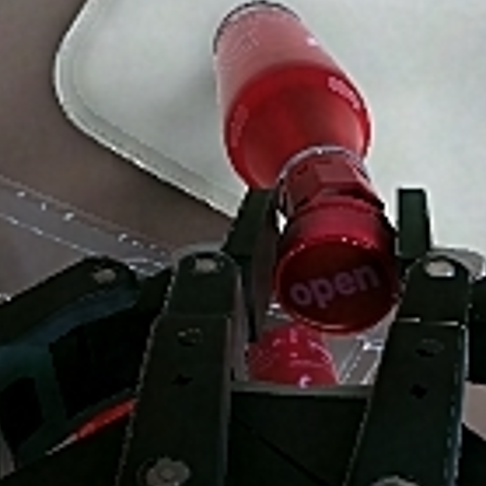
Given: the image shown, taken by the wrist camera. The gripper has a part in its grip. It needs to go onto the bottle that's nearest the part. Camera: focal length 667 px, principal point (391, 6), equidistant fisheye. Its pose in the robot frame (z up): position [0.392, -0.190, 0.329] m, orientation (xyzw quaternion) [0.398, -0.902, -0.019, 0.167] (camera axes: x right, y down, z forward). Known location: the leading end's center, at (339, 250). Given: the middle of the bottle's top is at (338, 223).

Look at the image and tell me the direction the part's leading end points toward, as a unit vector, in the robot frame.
[-0.19, -0.19, -0.96]
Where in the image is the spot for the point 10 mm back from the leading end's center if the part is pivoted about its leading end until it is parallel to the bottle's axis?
(348, 271)
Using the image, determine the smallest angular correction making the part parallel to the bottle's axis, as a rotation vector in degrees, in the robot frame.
[11, -11, 0]
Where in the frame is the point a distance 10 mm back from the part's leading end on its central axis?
(336, 271)
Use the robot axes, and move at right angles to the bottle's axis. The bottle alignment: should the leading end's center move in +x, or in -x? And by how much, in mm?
3 mm +x
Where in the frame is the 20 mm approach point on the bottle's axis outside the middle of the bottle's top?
(358, 265)
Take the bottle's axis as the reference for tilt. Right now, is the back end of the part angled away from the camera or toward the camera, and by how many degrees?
Toward the camera, 6 degrees
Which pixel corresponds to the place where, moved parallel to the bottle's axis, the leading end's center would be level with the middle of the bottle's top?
(335, 241)
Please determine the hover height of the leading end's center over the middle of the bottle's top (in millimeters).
4
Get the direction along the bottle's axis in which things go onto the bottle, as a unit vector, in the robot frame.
[0.00, 0.00, -1.00]
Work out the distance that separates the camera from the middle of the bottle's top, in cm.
16.5 cm
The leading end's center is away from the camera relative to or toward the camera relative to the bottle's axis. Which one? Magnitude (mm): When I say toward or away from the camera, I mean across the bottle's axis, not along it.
4 mm away
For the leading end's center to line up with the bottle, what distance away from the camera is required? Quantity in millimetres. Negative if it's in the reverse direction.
-4
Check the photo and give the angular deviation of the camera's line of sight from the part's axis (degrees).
30
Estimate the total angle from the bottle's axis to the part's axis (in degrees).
15
